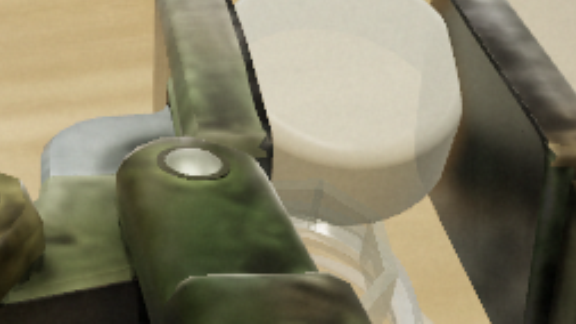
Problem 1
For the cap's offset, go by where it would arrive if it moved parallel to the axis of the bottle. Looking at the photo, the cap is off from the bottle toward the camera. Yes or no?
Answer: No
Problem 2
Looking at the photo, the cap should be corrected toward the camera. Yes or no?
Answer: Yes
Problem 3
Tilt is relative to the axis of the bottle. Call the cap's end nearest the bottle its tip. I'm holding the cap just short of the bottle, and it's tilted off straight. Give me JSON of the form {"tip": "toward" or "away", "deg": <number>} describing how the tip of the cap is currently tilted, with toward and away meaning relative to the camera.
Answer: {"tip": "away", "deg": 5}
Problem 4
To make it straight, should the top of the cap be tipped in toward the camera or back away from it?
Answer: It should be tipped 5 degrees back away from the camera.
